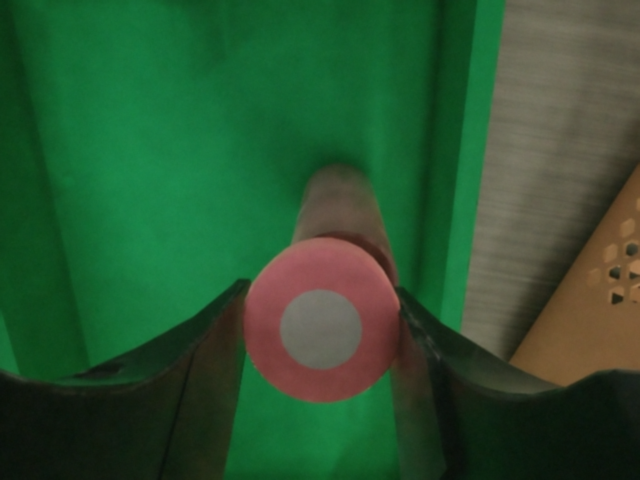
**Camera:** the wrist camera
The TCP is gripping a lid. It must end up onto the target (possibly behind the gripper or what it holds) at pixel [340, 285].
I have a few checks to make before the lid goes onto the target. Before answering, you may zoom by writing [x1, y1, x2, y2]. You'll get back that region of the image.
[180, 200, 430, 450]
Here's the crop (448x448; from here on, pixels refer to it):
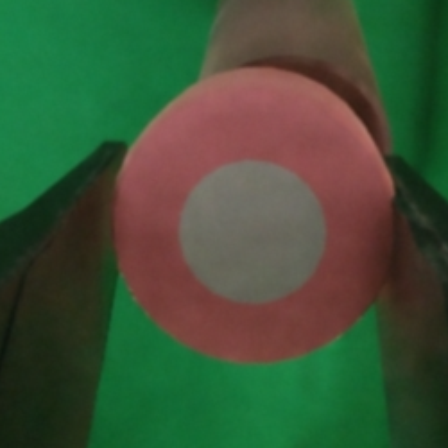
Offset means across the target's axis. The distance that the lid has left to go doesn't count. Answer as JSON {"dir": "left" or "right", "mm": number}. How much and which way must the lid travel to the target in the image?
{"dir": "right", "mm": 5.5}
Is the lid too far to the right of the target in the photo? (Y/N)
N
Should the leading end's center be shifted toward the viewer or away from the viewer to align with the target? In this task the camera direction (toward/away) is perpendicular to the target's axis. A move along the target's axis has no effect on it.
away
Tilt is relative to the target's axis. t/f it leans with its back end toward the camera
true
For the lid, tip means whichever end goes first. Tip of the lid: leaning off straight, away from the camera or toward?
Away
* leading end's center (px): [257, 190]
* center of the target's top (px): [287, 153]
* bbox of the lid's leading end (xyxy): [135, 67, 381, 308]
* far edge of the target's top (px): [285, 242]
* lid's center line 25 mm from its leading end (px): [252, 232]
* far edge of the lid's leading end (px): [255, 309]
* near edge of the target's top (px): [290, 54]
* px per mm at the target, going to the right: 5.1
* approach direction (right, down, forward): [0.03, -0.36, 0.93]
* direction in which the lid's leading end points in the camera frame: [0.04, -0.10, 0.99]
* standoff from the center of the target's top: 16.0 mm
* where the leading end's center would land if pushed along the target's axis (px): [260, 149]
